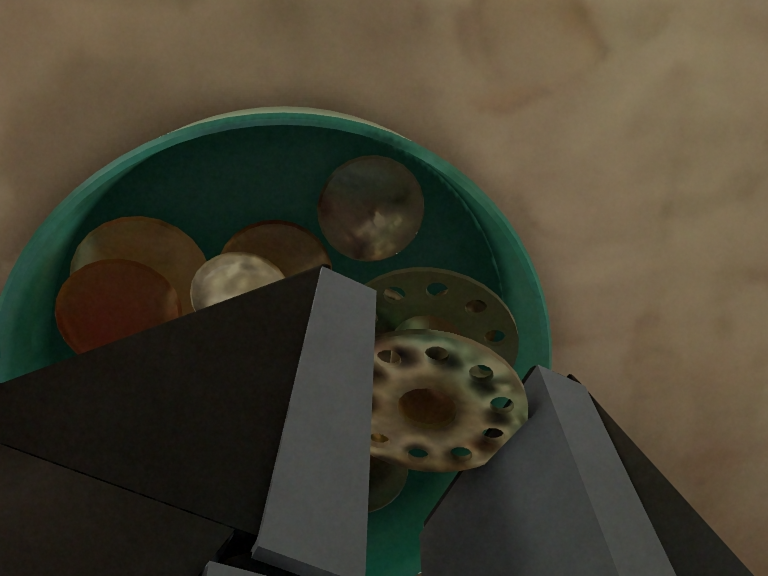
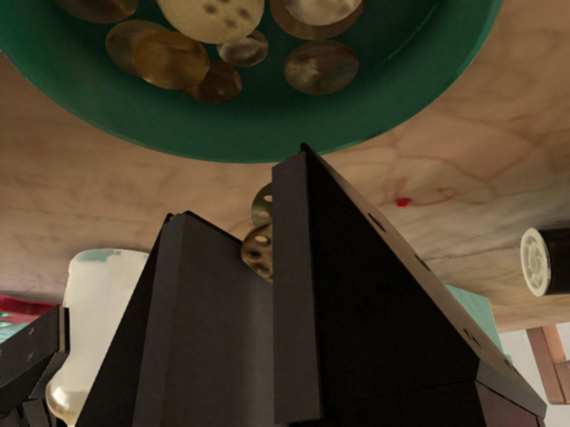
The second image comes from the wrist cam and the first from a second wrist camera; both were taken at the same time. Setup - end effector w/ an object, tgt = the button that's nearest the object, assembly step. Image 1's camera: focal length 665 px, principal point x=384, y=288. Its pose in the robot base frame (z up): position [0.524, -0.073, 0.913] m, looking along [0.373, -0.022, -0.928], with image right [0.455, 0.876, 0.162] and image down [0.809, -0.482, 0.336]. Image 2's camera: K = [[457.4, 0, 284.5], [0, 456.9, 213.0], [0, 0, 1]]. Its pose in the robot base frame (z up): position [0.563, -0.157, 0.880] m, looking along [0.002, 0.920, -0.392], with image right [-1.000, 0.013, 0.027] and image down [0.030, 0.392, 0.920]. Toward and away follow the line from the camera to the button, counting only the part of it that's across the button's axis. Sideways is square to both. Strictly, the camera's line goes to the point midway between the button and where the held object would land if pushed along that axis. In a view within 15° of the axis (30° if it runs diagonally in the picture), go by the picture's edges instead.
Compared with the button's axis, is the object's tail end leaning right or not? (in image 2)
no

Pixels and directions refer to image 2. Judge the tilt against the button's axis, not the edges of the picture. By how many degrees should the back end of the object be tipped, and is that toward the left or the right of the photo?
6°, toward the right.

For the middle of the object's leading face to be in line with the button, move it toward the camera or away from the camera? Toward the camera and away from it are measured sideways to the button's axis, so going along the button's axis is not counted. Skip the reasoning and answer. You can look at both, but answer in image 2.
away

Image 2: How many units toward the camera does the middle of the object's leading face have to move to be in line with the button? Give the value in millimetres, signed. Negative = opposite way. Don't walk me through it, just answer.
-2.4

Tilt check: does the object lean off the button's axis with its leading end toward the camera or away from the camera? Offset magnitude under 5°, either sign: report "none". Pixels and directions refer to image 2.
away

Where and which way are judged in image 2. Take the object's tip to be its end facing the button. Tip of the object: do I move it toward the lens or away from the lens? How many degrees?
Toward the lens, 22°

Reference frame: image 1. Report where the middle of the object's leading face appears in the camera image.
x=428, y=338

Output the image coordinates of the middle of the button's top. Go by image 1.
x=372, y=211

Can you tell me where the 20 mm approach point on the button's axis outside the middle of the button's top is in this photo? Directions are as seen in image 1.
x=393, y=245

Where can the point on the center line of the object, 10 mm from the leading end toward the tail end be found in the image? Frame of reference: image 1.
x=423, y=402

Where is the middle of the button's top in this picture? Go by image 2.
x=321, y=72

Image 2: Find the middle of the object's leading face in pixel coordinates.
x=301, y=214

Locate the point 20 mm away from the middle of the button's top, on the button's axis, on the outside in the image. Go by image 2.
x=326, y=145

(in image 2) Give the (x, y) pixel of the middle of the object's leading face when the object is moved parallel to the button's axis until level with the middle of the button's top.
x=295, y=67

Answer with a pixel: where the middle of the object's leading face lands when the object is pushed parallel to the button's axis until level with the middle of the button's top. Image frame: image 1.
x=379, y=248

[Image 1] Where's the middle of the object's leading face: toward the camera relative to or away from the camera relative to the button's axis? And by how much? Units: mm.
away, 6.1 mm

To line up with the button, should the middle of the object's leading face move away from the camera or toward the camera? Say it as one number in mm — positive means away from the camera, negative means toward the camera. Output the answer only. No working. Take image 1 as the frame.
-6.1
